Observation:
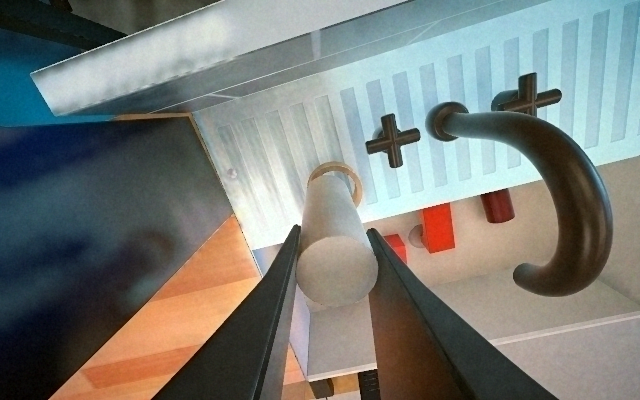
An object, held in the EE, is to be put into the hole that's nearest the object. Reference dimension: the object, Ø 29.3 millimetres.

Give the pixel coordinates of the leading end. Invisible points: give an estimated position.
(327, 195)
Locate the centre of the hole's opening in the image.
(334, 193)
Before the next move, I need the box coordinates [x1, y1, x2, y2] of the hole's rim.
[312, 170, 357, 213]
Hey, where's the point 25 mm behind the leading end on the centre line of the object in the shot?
(328, 208)
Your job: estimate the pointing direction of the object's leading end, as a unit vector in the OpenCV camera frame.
[-0.01, -0.32, 0.95]
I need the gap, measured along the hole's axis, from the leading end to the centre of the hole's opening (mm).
10.5
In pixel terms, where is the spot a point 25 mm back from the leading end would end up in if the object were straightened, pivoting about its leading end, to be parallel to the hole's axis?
(328, 209)
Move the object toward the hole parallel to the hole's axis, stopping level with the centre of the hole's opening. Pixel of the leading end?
(326, 191)
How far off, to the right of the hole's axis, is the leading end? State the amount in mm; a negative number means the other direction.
-5.3
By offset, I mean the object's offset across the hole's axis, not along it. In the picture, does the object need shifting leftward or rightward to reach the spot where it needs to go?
It needs shifting rightward.
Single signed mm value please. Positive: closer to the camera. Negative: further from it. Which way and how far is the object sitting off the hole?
2.3
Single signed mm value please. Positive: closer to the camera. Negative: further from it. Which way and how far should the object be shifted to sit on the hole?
-2.3
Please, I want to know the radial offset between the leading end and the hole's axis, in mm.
5.8
